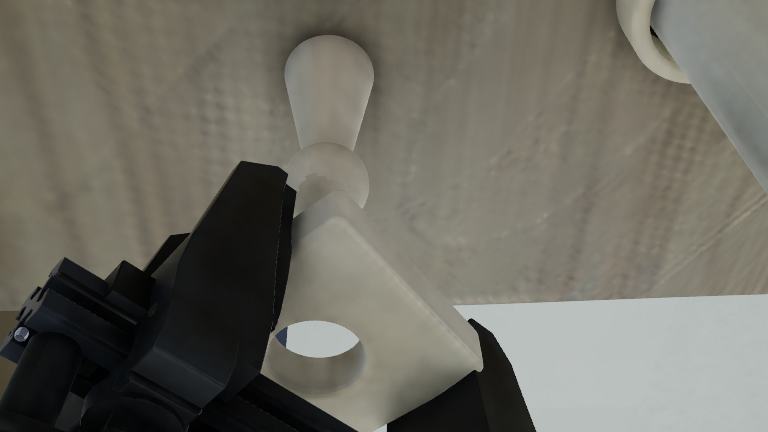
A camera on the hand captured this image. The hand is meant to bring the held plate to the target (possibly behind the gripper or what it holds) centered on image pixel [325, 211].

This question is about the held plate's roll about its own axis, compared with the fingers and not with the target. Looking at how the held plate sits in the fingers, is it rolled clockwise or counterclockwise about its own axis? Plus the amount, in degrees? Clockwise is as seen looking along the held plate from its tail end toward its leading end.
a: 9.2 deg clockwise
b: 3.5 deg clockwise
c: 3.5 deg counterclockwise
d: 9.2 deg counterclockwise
a

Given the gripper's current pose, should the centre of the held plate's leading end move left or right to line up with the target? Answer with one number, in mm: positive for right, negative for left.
+0.5

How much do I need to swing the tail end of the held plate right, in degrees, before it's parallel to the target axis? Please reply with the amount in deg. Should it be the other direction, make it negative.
+1.0

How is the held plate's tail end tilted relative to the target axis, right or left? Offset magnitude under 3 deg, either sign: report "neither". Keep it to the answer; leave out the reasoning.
neither

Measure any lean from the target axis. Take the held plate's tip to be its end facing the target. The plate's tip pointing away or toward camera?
away

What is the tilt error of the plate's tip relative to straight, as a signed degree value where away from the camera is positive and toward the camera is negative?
+4.8°

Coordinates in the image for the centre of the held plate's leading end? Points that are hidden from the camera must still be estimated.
(319,322)

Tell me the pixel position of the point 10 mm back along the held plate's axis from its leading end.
(317,360)

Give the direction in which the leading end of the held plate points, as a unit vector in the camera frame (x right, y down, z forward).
[-0.03, -0.56, 0.83]

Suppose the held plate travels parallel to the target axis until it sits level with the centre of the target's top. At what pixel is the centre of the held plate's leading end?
(323,211)
